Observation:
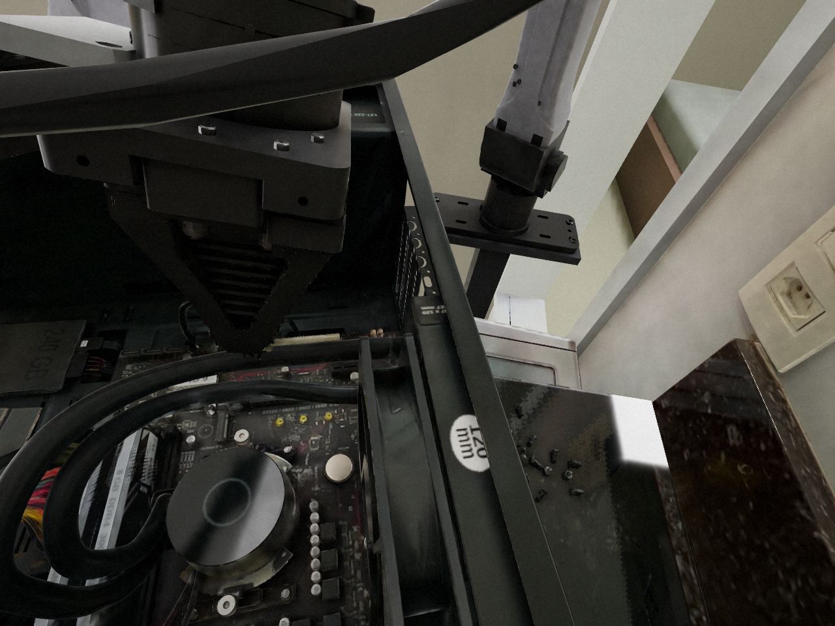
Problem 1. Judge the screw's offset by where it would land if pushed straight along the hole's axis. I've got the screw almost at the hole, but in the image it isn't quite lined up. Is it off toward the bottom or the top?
top

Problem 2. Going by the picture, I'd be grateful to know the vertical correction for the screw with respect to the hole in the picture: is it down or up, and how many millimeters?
Down, 9 mm
